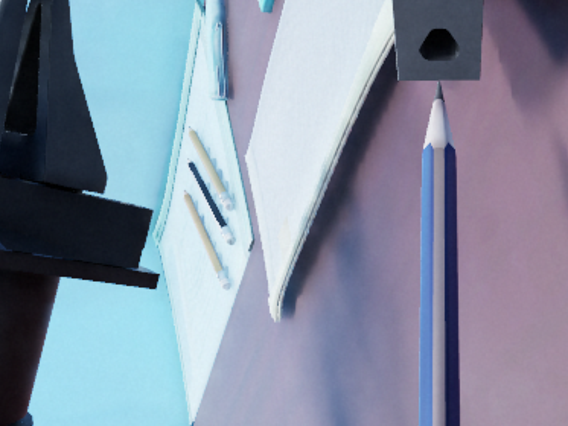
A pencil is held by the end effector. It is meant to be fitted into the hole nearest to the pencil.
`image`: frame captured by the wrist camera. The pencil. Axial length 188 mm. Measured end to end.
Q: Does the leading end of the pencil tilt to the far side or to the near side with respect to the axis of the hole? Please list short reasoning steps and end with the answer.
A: Leading end at (439, 81)
50 mm back along its center line: (439, 285)
If it were straight, that would be at (438, 268)
The difference has a component of 19.5 px to the far side
At about 2.98 px/mm, that's 19.5 / 2.98 = 6.5 mm
Its rear end leans asin(6.5 / 50) = 7° that way, so its leading end points to the near side
Answer: near side
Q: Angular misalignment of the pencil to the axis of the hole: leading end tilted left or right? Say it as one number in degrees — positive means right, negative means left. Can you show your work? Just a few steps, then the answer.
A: Leading end at (439, 81)
50 mm back along its center line: (439, 285)
If it were straight, that would be at (438, 268)
The difference has a component of 0.7 px right
At about 5.4 px/mm, that's 0.7 / 5.4 = 0.1 mm
Its rear end leans asin(0.1 / 50) = 0° that way
Answer: 0
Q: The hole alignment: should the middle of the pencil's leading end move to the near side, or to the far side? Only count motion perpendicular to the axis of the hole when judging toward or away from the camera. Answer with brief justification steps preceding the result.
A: Leading end at (439, 81), hole at (439, 46)
Gap along the axis ≈ 6.1 mm
Pushed straight in, it lands at (439, 63)
Its miss has a component of 16.9 px to the far side
Scale that way ≈ 3.63 px/mm
Offset = 16.9 / 3.63 = 4.7 mm
Answer: near side
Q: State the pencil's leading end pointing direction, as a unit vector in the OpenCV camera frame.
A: [-0.01, -0.89, 0.45]
